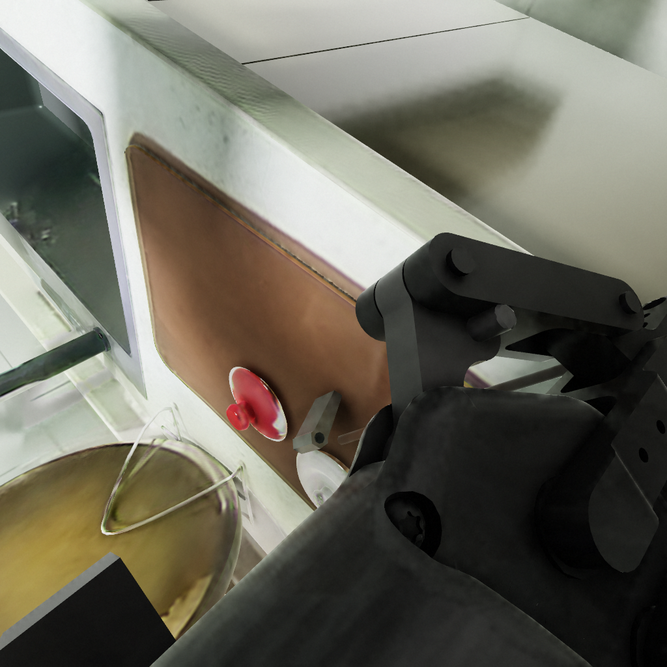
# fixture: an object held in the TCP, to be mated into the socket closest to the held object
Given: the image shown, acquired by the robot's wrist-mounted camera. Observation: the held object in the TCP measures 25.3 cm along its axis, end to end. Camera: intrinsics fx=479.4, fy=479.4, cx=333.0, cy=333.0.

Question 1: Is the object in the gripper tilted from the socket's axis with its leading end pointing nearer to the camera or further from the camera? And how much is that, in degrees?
0°

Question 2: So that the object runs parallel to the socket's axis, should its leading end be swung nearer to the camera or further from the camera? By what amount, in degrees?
0°

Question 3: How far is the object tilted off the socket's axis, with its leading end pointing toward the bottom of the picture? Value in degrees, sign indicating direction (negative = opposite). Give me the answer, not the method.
1

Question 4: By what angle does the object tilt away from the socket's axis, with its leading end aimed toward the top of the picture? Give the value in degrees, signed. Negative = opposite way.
-1

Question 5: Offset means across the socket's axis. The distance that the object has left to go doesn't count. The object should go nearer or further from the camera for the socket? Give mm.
Nearer, 5.0 mm.

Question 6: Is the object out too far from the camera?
Yes

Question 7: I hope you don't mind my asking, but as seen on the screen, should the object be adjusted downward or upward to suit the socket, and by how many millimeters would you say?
Upward, 5.6 mm

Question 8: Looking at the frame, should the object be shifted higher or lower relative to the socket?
Higher
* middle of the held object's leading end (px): x=340, y=440
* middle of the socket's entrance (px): x=319, y=437
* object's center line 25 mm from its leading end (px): x=359, y=434
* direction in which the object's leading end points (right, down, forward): [-0.48, 0.34, 0.81]
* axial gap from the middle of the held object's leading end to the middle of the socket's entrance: 16.8 mm
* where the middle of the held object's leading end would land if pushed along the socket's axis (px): x=327, y=444
